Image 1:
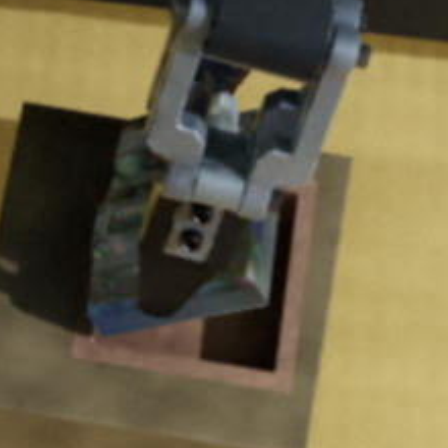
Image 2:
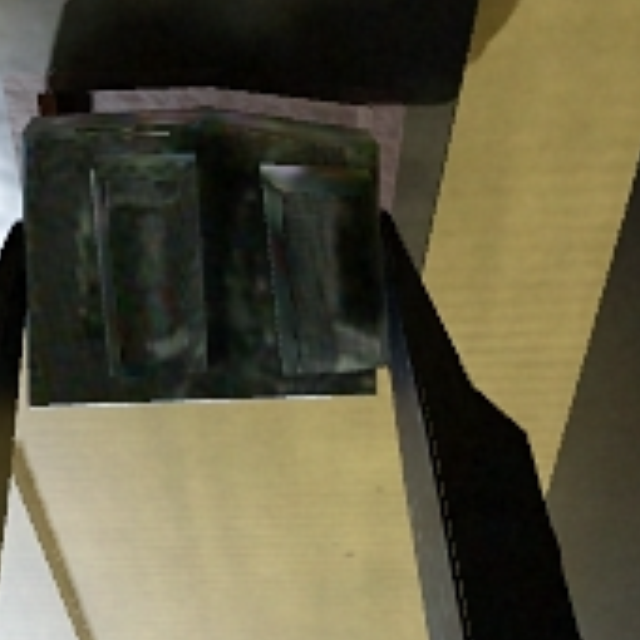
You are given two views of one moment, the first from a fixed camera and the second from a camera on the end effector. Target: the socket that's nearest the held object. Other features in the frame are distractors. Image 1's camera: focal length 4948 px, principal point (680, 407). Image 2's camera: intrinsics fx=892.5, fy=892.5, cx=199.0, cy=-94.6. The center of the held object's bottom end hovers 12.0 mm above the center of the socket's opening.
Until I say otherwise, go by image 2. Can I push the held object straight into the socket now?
No. Swing the held object's rear end 31.0 deg away from the camera, pivoting on its leading end. Then slide it straight in.
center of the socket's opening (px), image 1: (196, 265)
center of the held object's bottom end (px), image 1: (199, 234)
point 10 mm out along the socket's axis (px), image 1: (200, 239)
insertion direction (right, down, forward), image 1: [-0.16, 0.59, 0.79]
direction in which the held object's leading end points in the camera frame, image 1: [0.36, 0.59, 0.72]
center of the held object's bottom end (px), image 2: (202, 237)
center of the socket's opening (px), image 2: (204, 179)
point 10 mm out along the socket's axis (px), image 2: (204, 228)
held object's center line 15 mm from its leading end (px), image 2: (201, 280)
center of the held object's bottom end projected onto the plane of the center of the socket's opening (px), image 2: (203, 178)
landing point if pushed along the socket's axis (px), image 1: (194, 266)
